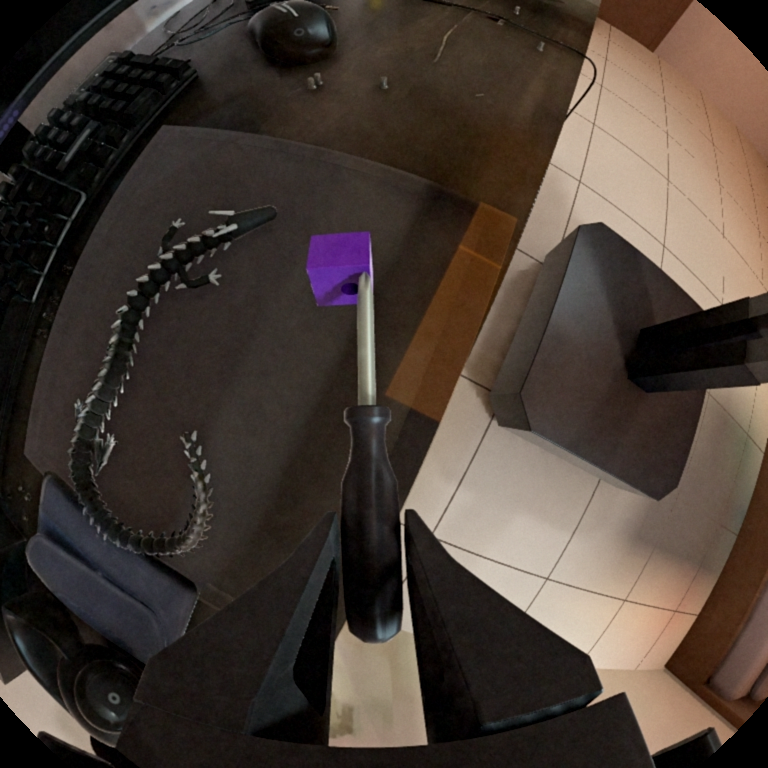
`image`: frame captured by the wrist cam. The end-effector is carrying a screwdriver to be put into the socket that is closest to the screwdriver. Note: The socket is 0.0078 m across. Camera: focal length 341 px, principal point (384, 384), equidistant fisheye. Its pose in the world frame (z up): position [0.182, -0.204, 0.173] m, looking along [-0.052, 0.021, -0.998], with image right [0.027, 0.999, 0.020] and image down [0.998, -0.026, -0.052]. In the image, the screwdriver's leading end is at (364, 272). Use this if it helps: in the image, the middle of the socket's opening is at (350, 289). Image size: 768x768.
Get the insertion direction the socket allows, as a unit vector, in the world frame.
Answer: [-0.93, 0.00, -0.36]

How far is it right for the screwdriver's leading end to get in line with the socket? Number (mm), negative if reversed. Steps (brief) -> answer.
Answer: Leading end at (364, 272), socket at (350, 289)
Gap along the axis ≈ 0.2 mm
Pushed straight in, it lands at (364, 272)
Its miss has a component of 14.2 px right
Scale that way ≈ 2.55 px/mm
Offset = 14.2 / 2.55 = 5.6 mm
Answer: -5.6

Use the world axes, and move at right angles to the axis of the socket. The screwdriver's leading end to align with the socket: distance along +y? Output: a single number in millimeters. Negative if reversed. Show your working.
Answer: Move right ≈ -5.5 mm, along [0.02, 1.00, -0.06]
Move to the far side ≈ 10.2 mm, along [0.36, -0.06, -0.93]
y: -5.5 × 1.0 + 10.2 × -0.06 = -6.1 mm
Answer: -6.1

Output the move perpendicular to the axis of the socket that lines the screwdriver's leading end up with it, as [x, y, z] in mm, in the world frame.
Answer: [3.6, -6.2, -9.2]

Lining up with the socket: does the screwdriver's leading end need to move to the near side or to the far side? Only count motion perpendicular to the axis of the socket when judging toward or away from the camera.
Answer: Far side

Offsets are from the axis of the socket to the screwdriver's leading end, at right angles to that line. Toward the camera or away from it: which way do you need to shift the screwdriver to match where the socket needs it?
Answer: Away

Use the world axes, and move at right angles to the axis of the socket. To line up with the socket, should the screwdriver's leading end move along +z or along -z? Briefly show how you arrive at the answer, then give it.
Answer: Move right ≈ -5.5 mm, along [0.02, 1.00, -0.06]
Move to the far side ≈ 10.2 mm, along [0.36, -0.06, -0.93]
z: -5.5 × -0.06 + 10.2 × -0.93 = -9.2 mm
Answer: -z

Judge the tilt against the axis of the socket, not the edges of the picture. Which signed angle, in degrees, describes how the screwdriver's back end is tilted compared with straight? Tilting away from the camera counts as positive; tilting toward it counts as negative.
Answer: +9°

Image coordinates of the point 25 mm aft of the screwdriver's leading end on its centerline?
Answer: (365, 332)

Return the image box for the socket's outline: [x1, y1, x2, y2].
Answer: [340, 282, 360, 295]

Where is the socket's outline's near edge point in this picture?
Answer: (350, 282)

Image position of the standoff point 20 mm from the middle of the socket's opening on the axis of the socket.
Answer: (349, 330)

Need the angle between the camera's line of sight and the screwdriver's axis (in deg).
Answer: 56

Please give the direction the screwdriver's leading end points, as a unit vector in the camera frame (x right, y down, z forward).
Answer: [-0.03, -0.97, 0.26]

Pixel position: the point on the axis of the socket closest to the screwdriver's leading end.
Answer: (350, 289)
